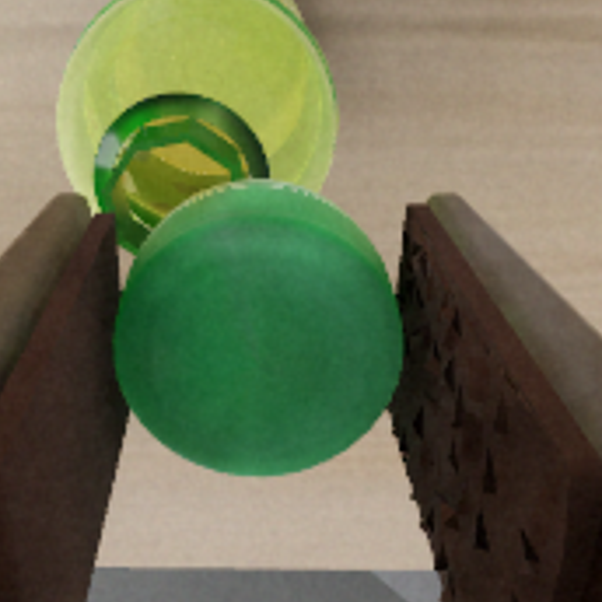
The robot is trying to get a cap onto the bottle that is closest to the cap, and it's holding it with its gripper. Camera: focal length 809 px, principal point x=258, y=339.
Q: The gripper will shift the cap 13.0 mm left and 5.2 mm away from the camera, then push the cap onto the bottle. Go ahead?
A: Yes. It's already straight, so go ahead.
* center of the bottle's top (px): x=175, y=206
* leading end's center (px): x=257, y=302
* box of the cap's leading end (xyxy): [131, 178, 383, 410]
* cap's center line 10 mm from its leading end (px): x=258, y=340
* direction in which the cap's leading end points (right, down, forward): [-0.01, -0.44, 0.90]
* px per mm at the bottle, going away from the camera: 5.7
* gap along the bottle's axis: 45.4 mm
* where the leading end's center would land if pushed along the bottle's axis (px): x=257, y=189
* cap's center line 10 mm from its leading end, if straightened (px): x=257, y=341
